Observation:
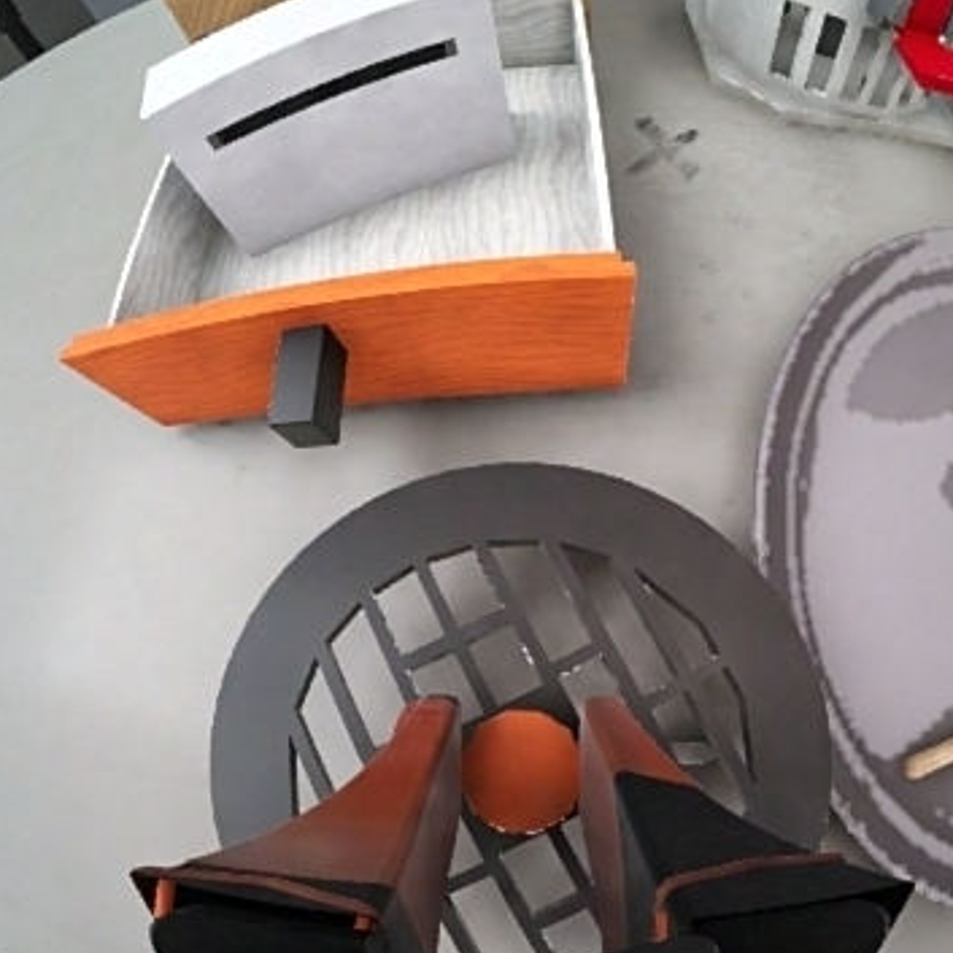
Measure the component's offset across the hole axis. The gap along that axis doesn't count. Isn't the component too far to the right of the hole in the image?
No

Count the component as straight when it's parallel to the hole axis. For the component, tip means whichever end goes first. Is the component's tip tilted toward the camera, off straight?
No.

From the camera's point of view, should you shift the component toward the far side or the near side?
The near side

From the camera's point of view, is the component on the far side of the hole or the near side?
The far side

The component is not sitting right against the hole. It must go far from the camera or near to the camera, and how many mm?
Near to the camera, by 30 mm.

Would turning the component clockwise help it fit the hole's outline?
No.

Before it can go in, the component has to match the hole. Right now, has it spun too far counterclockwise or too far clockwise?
clockwise

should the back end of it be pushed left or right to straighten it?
left

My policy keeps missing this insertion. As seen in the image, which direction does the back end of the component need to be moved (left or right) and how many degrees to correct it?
Left, 8 degrees
